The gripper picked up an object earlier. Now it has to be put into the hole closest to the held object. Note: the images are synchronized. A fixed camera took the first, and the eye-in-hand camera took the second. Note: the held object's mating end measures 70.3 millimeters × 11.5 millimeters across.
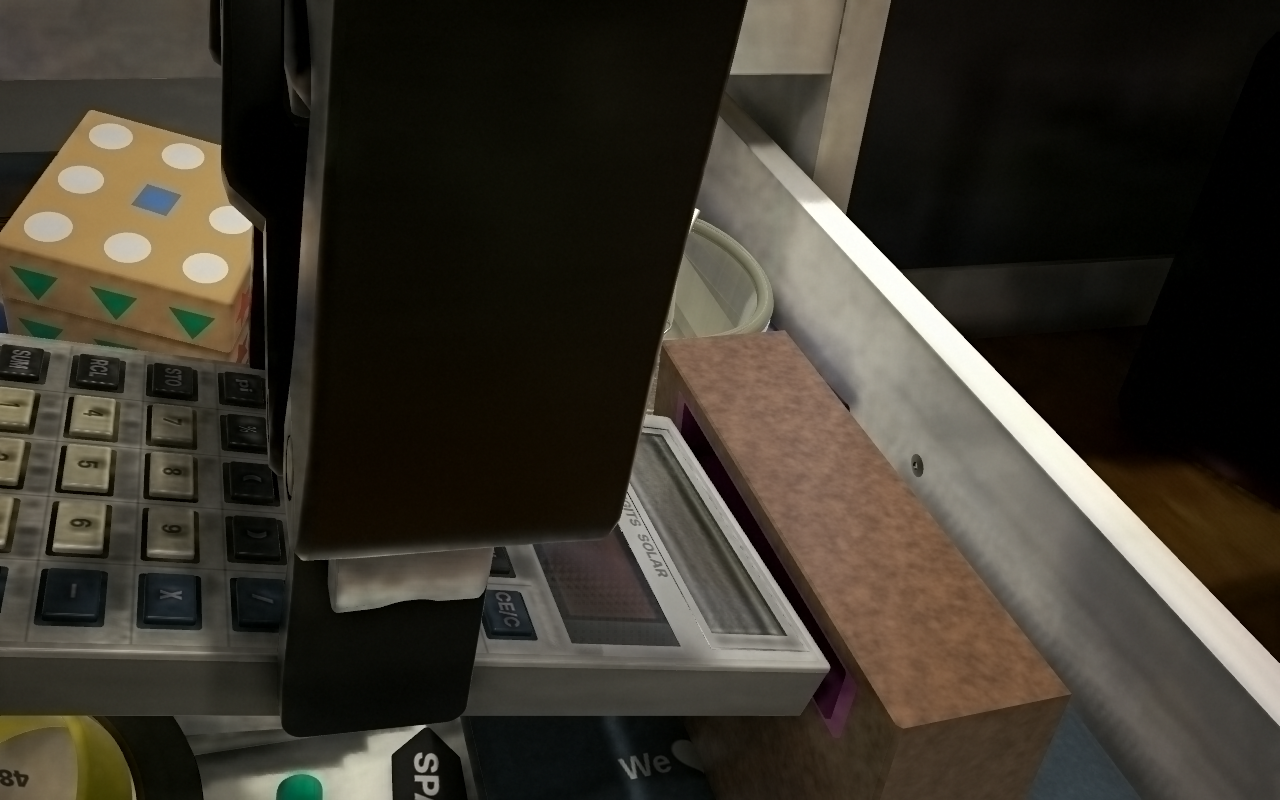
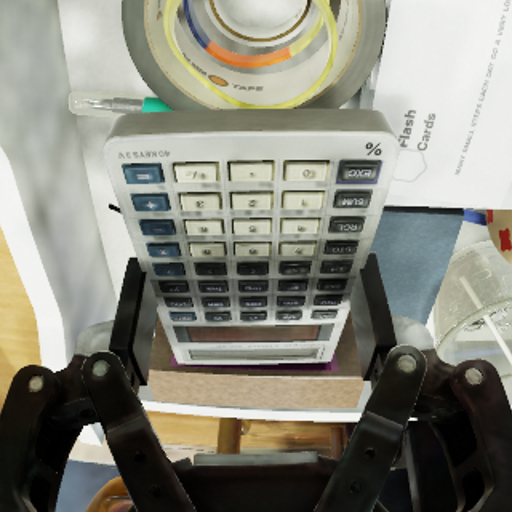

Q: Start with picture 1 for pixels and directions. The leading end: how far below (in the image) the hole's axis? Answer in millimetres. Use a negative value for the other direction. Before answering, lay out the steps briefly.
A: Leading end at (729, 549), hole at (748, 545)
Gap along the axis ≈ 3.7 mm
Pushed straight in, it lands at (748, 547)
Its miss has a component of 1.5 px toward the bottom of the picture
Scale that way ≈ 5.83 px/mm
Offset = 1.5 / 5.83 = 0.3 mm
Answer: 0.3
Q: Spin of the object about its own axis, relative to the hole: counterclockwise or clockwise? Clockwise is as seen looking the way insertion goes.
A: Counterclockwise
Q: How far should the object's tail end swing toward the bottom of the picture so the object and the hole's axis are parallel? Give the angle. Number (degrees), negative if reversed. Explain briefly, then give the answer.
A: Leading end at (729, 549)
50 mm back along its center line: (448, 529)
If it were straight, that would be at (438, 592)
The difference has a component of 59.0 px toward the top of the picture
At about 6.43 px/mm, that's 59.0 / 6.43 = 9.2 mm
Its tail end leans asin(9.2 / 50) = 11° that way, so its leading end points toward the bottom of the picture
Answer: 11
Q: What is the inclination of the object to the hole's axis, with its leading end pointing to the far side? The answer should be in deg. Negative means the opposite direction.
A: 10
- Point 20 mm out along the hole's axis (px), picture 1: (639, 561)
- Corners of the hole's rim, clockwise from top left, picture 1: (684, 402), (845, 671), (830, 727), (677, 453)
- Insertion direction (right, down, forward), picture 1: [0.95, -0.09, 0.30]
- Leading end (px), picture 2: (254, 353)
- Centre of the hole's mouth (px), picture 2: (254, 358)
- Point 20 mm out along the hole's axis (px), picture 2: (254, 331)
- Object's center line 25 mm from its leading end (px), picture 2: (253, 330)
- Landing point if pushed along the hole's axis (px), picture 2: (254, 358)
